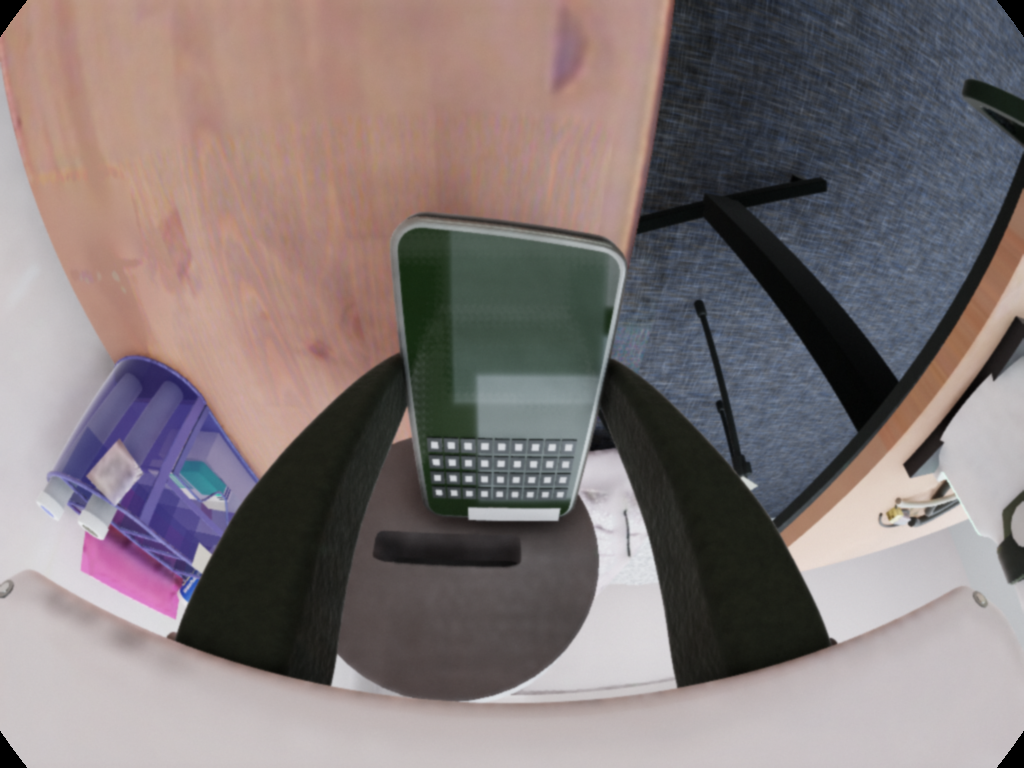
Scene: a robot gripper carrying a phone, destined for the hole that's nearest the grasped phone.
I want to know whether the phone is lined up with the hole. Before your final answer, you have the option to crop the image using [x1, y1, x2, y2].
[240, 100, 720, 580]
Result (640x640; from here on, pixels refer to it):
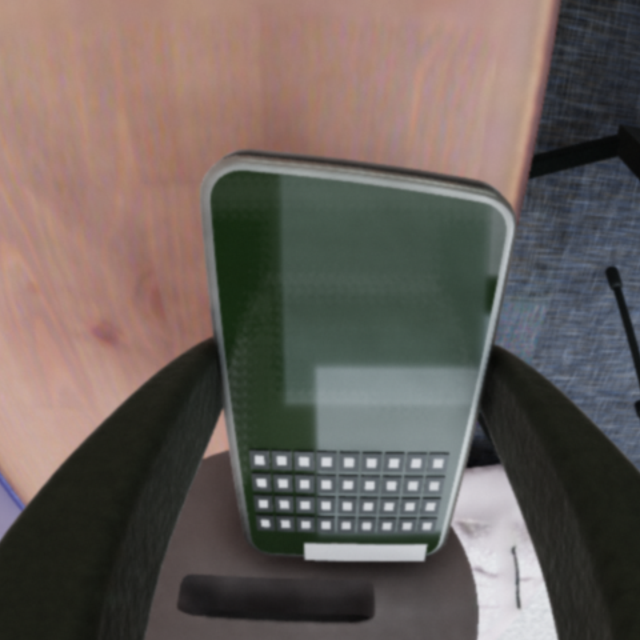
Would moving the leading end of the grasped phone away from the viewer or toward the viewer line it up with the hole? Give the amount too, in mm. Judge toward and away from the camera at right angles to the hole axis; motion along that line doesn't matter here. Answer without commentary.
toward, 8.2 mm
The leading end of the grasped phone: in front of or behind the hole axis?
behind
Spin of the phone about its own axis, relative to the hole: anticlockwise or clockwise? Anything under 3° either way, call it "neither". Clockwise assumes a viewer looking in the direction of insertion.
neither
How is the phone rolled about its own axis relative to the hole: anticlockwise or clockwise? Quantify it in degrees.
anticlockwise, 1°
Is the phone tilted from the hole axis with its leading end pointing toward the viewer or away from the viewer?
toward
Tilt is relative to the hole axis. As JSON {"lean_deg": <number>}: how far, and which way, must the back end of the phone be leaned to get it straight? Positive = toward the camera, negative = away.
{"lean_deg": 13}
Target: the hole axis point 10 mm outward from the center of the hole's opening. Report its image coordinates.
[269, 585]
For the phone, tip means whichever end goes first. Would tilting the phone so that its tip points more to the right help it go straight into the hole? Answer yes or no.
yes
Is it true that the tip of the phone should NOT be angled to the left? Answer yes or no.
yes
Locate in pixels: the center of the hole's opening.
[274, 599]
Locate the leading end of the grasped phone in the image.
[347, 547]
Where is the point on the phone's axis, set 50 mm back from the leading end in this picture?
[348, 402]
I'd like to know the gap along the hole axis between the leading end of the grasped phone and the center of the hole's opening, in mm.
9.3 mm
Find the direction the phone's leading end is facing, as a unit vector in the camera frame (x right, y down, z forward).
[-0.02, 0.85, 0.53]
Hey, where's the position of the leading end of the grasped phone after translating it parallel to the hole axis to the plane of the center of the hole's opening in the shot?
[347, 561]
